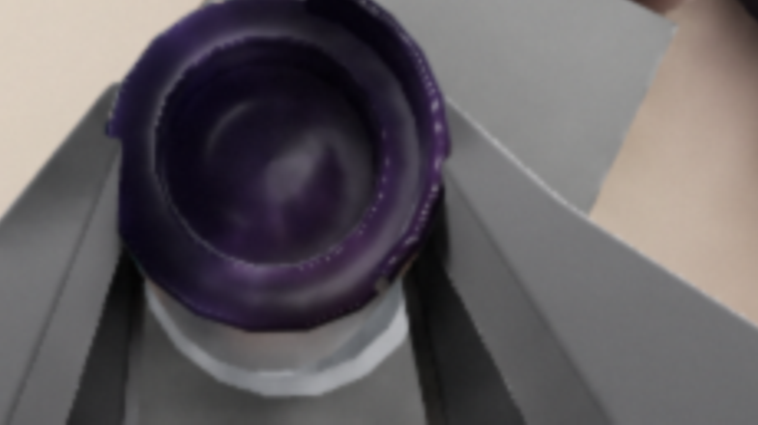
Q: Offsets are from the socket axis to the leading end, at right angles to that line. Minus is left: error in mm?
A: -2.2 mm
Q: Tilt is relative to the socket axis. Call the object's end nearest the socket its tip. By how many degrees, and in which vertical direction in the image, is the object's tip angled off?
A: 4.6° up
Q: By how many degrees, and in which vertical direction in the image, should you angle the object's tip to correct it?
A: 4.6° down
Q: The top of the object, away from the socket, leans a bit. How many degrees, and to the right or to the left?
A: 1.6° to the right
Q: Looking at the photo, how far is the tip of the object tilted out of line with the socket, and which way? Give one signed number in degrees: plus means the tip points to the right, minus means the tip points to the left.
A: -1.6°
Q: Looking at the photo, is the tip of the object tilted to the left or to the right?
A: To the left.
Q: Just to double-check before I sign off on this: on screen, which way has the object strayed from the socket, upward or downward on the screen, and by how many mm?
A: Downward, 3.5 mm
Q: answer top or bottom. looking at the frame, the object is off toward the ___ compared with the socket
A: bottom
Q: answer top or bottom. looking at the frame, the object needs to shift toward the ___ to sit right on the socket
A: top
